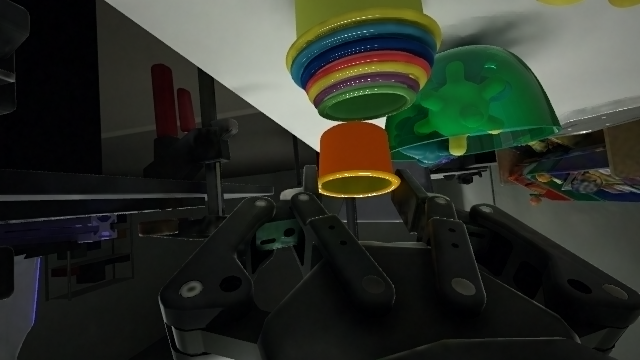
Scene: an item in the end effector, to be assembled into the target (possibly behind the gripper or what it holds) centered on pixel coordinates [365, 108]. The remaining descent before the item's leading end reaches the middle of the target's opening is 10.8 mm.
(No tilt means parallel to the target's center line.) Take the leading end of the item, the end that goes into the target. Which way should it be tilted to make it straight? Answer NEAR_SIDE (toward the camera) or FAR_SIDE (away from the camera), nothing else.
NEAR_SIDE
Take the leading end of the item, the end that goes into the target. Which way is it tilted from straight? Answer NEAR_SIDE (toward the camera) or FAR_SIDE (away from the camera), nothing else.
FAR_SIDE
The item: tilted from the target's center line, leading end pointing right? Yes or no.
Yes
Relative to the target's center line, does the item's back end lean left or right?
Left
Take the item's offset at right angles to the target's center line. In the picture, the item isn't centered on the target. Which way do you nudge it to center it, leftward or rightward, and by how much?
Rightward, 9.0 mm
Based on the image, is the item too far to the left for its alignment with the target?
Yes
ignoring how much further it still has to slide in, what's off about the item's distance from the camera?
it's too far
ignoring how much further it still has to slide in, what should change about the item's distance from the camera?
make it closer
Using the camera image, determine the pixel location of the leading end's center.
[353, 135]
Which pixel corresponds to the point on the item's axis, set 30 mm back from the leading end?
[355, 181]
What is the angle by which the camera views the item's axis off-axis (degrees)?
64 degrees
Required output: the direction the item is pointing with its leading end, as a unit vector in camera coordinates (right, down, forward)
[-0.01, -0.95, 0.30]
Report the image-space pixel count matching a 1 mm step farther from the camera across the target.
0.5
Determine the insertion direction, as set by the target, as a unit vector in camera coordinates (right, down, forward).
[-0.09, -0.99, 0.07]
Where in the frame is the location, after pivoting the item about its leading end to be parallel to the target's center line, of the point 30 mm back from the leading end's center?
[358, 182]
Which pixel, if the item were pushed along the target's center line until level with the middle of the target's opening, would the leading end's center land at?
[351, 118]
